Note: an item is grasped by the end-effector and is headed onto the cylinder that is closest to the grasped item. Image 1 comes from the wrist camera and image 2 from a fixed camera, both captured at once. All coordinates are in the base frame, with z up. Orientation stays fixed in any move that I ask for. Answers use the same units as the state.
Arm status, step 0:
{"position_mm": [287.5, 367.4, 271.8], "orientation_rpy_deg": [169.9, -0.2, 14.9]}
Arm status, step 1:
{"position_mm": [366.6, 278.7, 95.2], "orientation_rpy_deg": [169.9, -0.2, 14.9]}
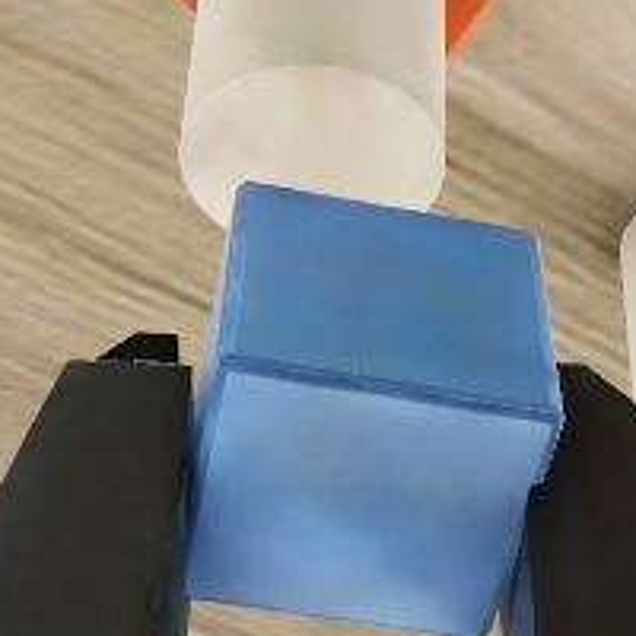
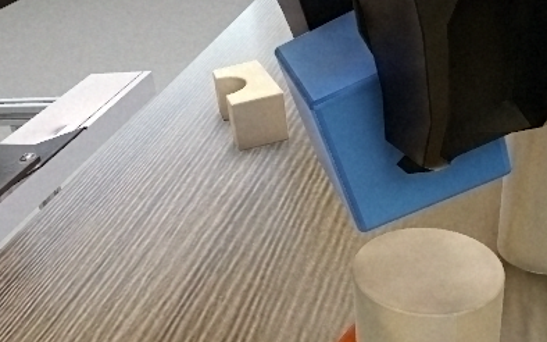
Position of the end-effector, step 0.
[287.5, 367.4, 271.8]

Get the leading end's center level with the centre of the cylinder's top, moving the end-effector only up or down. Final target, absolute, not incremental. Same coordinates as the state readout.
[366.6, 278.7, 74.0]

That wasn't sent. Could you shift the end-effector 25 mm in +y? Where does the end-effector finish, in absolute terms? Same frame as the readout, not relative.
[366.6, 303.7, 95.2]
